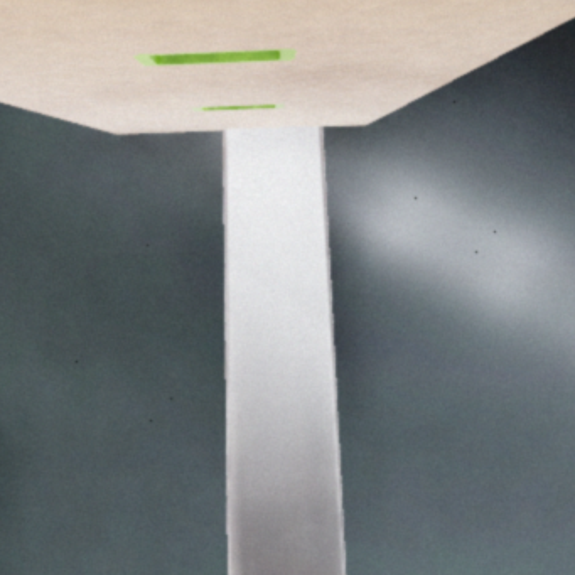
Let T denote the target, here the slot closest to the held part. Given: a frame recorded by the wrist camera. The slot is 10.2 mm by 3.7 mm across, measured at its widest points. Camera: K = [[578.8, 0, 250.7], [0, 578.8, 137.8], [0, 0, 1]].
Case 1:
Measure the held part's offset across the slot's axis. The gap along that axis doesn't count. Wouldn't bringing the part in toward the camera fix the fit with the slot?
Yes

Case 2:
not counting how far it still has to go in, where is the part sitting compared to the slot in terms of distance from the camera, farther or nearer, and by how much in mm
farther, 4 mm

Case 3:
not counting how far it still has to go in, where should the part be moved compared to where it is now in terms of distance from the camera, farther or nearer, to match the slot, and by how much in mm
nearer, 4 mm

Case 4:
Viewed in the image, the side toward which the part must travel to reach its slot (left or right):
Left

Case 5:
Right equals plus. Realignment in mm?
-4 mm

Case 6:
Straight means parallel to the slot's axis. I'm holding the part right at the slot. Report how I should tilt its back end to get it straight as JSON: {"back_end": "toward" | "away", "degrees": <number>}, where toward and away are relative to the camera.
{"back_end": "away", "degrees": 3}

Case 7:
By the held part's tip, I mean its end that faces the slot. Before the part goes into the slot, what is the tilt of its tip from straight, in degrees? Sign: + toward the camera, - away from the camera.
-3°
